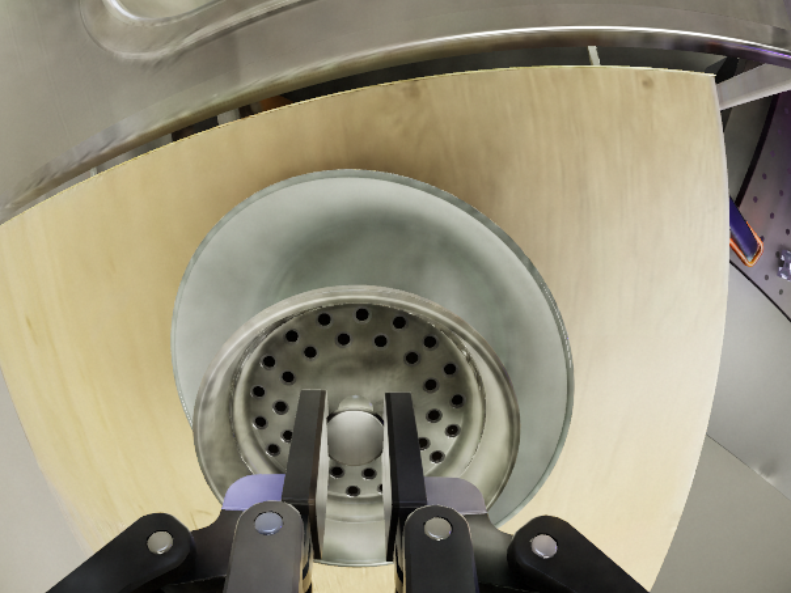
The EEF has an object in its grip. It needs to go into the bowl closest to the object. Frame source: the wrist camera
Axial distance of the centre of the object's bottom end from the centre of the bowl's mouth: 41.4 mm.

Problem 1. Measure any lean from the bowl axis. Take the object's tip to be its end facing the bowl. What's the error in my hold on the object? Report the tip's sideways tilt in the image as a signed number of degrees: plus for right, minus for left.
-16°

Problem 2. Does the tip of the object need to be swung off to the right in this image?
Yes.

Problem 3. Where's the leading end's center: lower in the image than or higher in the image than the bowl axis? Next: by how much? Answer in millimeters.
Higher, 21 mm

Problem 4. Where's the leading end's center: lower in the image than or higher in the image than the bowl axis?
Higher
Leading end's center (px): (357, 411)
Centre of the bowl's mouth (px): (346, 401)
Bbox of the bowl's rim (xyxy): [174, 177, 568, 554]
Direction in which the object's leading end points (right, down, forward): [0.07, -0.35, 0.93]
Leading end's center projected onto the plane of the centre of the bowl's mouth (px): (388, 359)
